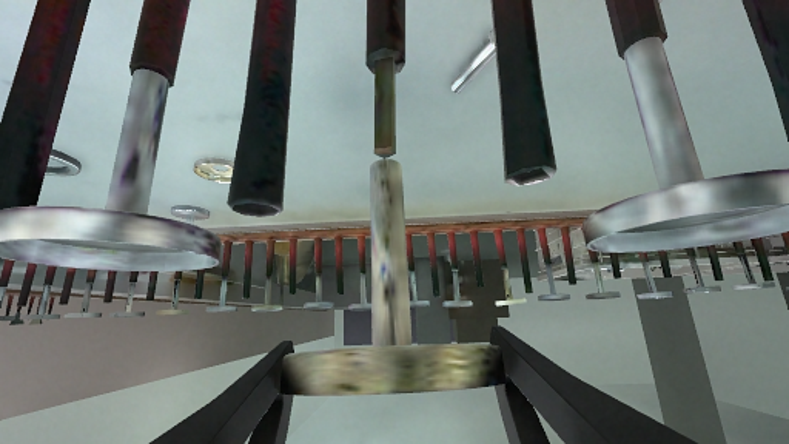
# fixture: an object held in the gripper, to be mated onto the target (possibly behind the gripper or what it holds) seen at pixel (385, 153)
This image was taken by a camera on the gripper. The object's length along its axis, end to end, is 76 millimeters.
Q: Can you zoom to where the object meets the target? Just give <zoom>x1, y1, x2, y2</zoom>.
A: <zoom>300, 110, 460, 270</zoom>
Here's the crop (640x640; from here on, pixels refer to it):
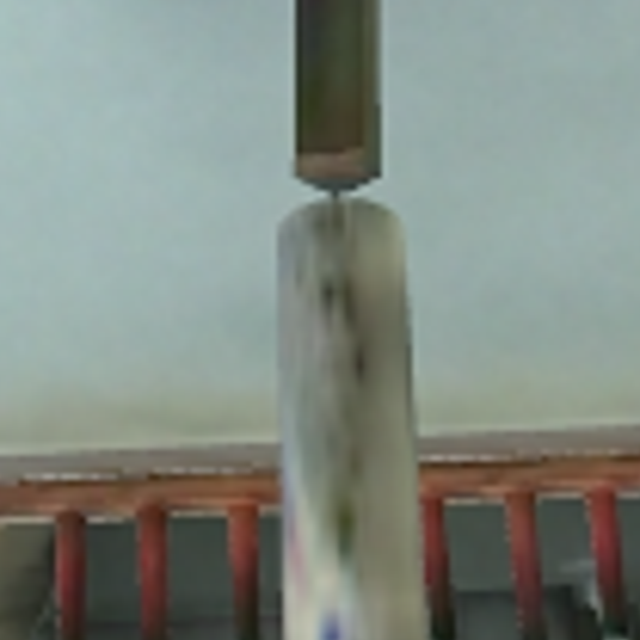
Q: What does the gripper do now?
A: Swing the object's rear end 7° away from the camera, pivoting on its leading end. Shift the object 7.4 mm toward the camera. Then guide it straight on.
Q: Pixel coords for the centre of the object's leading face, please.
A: [341, 233]
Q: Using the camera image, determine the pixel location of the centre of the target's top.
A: [337, 176]
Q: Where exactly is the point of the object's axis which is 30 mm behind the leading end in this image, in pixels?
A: [351, 523]
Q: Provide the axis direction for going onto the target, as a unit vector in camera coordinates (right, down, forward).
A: [-0.04, -0.96, 0.27]
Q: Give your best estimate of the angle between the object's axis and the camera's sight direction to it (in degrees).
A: 58°
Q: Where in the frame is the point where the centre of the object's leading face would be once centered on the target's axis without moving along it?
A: [338, 199]
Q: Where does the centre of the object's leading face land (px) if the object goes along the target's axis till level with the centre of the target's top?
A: [340, 212]
